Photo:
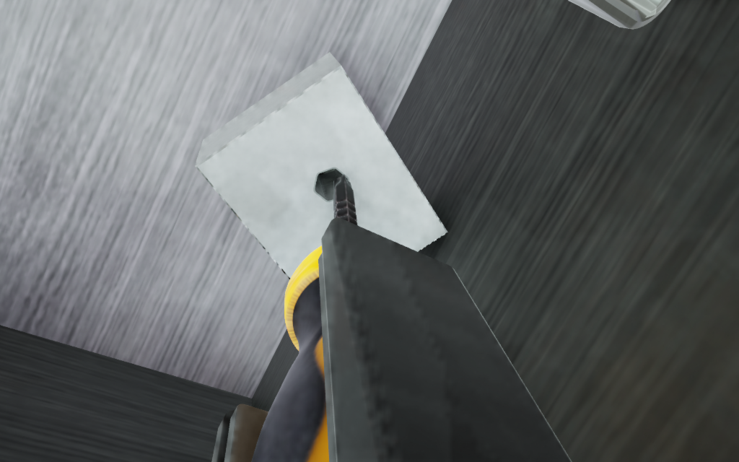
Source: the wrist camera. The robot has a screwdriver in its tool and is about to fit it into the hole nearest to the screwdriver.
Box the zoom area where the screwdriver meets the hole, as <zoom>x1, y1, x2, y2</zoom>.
<zoom>270, 100, 410, 240</zoom>
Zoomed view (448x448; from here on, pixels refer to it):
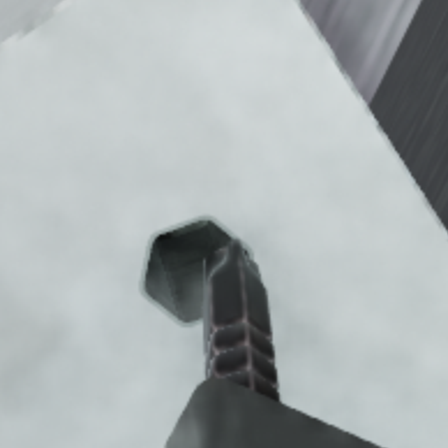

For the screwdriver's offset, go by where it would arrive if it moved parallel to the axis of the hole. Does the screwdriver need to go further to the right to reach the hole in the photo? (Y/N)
N

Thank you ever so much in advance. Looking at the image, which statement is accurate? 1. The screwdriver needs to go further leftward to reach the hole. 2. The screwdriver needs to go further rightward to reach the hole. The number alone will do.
1

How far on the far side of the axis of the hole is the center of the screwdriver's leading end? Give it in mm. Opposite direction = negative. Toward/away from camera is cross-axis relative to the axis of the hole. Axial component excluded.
-6.1

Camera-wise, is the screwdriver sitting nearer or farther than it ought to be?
nearer

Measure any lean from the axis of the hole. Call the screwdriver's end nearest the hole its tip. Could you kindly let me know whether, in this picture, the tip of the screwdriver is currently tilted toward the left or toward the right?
The tip is tilted toward the right.

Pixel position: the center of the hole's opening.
(196, 271)

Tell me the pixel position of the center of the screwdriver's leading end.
(230, 249)

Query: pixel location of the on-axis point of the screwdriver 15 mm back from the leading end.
(235, 304)

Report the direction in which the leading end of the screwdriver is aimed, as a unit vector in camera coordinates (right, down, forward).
[-0.07, -0.41, 0.91]

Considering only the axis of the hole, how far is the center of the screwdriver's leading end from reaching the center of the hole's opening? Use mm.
13.9 mm

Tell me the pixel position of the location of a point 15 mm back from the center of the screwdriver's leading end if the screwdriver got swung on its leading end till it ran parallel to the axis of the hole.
(252, 302)

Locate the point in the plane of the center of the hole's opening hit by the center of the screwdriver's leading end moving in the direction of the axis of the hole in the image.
(213, 206)
